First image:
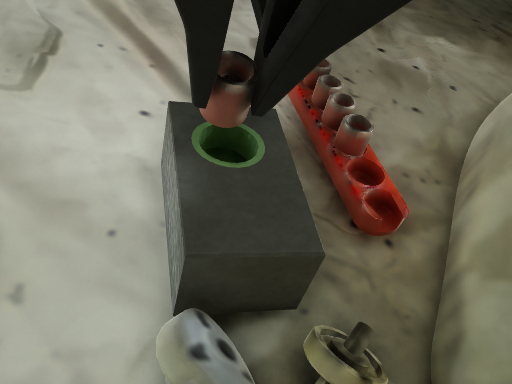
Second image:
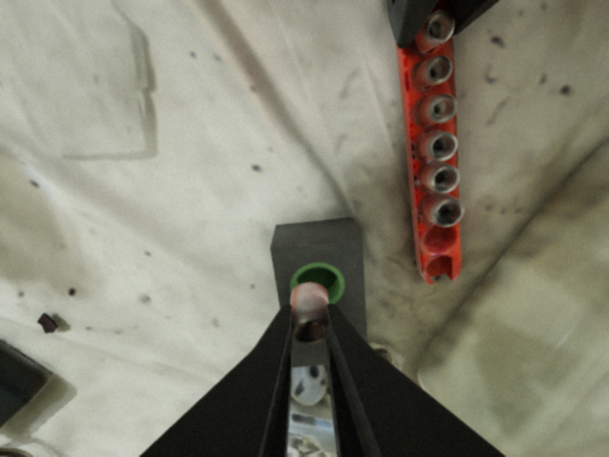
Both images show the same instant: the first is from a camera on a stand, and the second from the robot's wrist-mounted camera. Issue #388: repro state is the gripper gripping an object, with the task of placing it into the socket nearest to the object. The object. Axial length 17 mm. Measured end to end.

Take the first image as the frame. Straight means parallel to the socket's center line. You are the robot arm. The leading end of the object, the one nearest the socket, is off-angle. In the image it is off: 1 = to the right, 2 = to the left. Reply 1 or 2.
2

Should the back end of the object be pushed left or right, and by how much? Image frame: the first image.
Left, 3°

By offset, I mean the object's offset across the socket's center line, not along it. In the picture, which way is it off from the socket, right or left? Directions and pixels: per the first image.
left

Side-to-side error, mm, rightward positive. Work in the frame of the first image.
-3.8 mm

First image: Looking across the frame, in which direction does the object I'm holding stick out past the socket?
To the left.

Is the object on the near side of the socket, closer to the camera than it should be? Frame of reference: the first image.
No

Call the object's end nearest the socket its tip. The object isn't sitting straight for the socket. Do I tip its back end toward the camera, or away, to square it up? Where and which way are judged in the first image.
Away

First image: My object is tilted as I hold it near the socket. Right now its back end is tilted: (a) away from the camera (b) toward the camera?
b

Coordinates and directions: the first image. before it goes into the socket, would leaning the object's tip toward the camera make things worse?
no
